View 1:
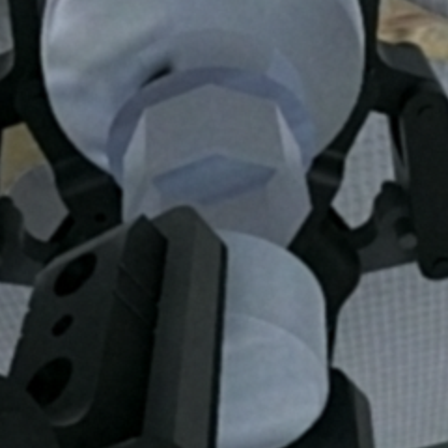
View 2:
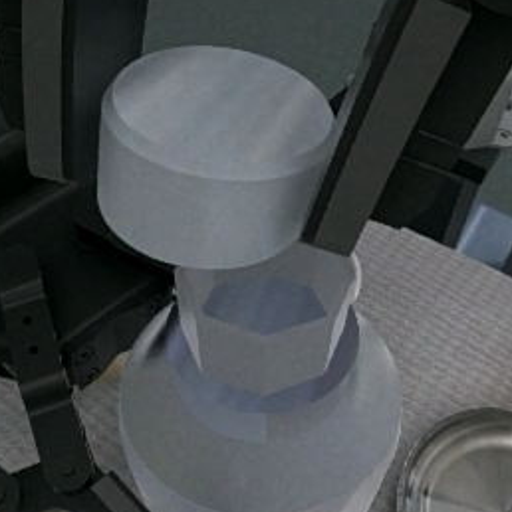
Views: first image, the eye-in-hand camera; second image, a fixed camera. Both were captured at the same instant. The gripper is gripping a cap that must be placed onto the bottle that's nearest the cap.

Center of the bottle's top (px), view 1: (217, 216)
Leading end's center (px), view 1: (216, 310)
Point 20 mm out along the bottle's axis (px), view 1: (228, 334)
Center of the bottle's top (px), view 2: (265, 270)
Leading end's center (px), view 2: (204, 191)
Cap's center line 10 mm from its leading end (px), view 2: (215, 136)
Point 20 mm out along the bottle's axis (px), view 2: (272, 156)
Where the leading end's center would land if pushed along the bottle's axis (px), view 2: (205, 220)
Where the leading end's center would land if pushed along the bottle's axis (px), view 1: (213, 280)

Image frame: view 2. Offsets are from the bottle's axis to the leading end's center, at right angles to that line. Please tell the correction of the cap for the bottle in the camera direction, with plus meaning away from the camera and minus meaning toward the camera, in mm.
-10.9 mm

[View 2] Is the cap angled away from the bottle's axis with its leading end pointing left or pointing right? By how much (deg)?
10° left

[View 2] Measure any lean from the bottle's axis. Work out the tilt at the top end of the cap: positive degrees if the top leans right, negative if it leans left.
+10°

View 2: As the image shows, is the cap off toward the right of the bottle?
No
